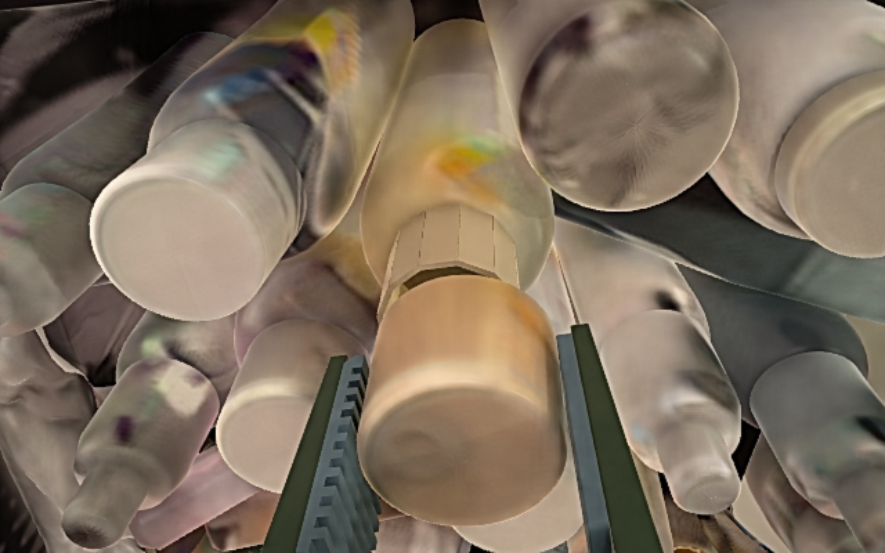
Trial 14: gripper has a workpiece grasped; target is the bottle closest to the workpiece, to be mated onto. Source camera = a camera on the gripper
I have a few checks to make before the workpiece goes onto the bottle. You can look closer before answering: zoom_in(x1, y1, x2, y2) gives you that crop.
zoom_in(310, 173, 690, 553)
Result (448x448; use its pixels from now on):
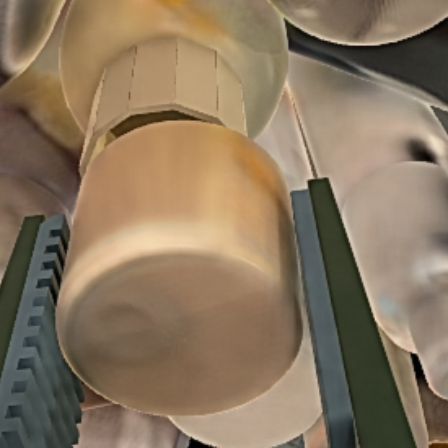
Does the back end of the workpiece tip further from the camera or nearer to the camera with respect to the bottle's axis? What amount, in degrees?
0°
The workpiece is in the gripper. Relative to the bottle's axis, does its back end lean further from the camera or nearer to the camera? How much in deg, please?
0°
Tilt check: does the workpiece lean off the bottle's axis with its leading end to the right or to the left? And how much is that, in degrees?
0°
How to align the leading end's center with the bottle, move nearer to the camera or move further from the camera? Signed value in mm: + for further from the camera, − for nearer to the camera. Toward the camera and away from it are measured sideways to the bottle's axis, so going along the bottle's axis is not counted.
-0.1
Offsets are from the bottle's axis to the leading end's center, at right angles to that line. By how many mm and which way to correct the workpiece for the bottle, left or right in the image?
3.9 mm left
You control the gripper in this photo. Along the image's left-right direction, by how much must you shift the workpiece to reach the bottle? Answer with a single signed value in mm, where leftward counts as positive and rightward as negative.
+3.9 mm
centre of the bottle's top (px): (165, 178)
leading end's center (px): (184, 208)
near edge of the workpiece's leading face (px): (188, 118)
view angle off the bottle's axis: 35°
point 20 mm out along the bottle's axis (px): (161, 244)
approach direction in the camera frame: [0.04, -0.52, 0.85]
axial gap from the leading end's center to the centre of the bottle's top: 9.4 mm
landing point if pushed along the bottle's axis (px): (185, 179)
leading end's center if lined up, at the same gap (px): (163, 207)
